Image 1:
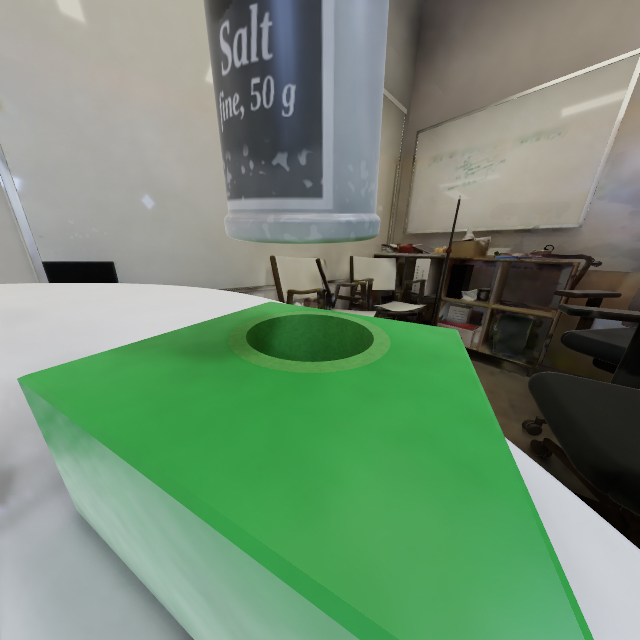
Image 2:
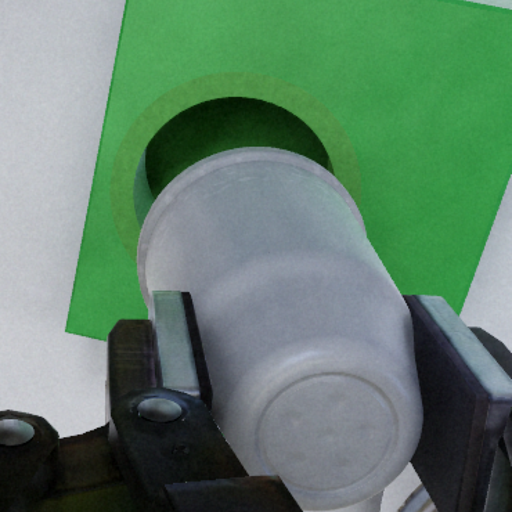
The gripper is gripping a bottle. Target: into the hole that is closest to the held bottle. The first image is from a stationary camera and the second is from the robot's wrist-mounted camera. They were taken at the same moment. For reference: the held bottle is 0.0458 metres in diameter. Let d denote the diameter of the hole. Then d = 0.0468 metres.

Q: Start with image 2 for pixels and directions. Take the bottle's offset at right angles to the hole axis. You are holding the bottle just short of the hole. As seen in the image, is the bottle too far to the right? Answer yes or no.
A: Yes
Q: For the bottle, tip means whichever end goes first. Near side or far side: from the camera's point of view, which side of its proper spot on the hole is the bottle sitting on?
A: Far side
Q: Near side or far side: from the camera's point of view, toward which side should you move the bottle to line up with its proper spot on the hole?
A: Near side
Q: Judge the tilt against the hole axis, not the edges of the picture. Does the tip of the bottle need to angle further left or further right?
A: Further right
